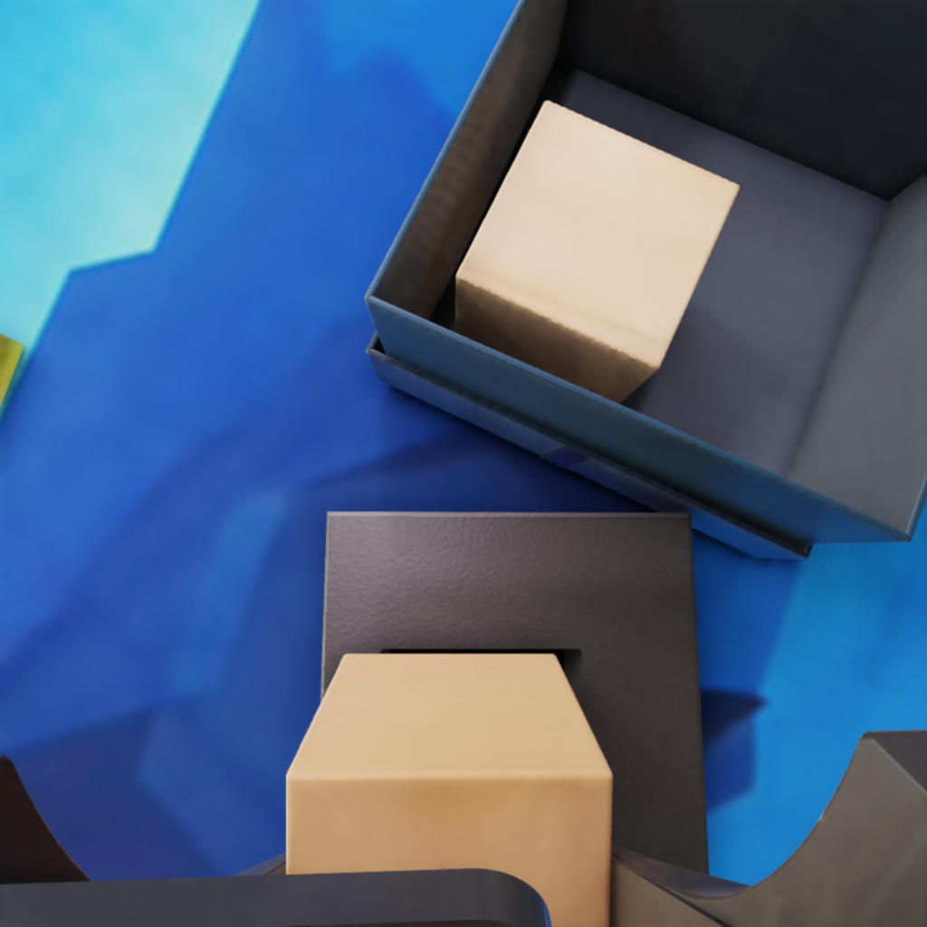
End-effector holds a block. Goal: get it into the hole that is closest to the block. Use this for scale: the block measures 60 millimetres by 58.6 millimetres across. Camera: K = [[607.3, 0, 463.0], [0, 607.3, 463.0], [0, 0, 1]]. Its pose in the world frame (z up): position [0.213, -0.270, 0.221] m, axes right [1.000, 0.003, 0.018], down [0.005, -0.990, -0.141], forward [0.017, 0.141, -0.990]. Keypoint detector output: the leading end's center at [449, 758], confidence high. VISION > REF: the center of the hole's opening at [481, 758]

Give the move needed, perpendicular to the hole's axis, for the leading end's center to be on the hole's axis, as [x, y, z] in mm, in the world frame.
[9.5, -3.5, 0.0]
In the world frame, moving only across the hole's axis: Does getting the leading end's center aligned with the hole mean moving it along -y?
yes
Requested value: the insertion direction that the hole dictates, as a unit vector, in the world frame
[0.00, 0.00, -1.00]
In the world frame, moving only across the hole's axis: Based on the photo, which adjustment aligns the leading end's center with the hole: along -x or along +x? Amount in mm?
+x, 9.5 mm
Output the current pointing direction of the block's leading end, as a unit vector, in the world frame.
[0.00, 0.19, -0.98]
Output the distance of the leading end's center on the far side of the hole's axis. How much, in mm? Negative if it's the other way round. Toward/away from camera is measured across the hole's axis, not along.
-4.1
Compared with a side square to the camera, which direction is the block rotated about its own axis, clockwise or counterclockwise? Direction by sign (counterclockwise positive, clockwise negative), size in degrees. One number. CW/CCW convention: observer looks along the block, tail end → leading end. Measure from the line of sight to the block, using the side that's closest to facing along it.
0
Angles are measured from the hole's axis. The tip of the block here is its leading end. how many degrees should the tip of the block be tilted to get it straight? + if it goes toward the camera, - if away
-11°
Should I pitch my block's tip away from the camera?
Yes.
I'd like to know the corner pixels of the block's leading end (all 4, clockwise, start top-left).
[343, 652], [555, 652], [552, 861], [344, 863]
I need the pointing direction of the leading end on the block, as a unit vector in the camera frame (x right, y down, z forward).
[-0.02, -0.05, 1.00]
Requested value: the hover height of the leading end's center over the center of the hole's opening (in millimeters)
11.0 mm
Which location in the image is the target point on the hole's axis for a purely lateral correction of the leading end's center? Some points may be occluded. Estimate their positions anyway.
[483, 771]
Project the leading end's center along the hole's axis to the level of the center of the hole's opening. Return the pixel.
[449, 745]
